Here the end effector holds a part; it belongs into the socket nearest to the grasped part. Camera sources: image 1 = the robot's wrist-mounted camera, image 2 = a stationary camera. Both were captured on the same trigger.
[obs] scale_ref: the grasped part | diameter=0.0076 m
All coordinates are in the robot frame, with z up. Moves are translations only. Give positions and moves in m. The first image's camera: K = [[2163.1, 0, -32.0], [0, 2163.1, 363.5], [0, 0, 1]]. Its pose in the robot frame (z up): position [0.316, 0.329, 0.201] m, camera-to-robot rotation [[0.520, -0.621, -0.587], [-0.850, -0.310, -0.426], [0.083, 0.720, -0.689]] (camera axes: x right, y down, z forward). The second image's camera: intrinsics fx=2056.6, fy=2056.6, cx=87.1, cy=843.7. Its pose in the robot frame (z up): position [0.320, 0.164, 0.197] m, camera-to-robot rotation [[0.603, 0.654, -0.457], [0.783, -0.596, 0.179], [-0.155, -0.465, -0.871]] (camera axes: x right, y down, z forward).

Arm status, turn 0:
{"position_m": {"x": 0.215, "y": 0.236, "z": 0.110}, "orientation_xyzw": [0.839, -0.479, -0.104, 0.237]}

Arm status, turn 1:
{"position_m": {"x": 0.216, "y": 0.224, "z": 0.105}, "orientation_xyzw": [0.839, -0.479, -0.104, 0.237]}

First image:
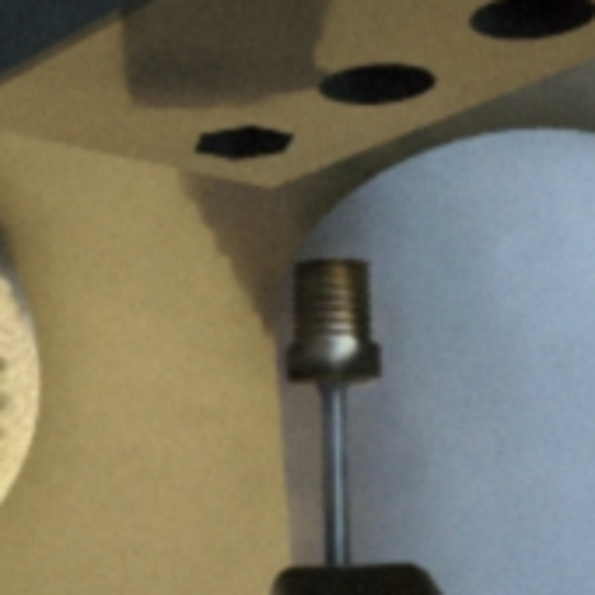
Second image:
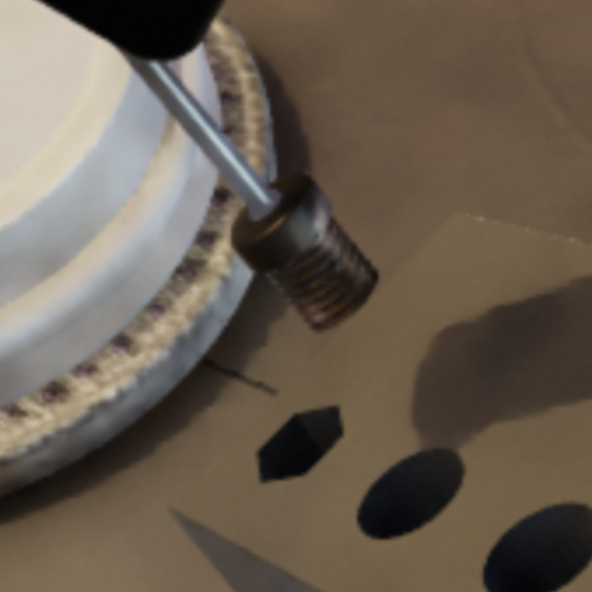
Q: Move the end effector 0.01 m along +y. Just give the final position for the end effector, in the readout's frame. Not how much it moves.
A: {"x": 0.216, "y": 0.234, "z": 0.105}
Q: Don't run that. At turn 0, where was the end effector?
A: {"x": 0.215, "y": 0.236, "z": 0.110}
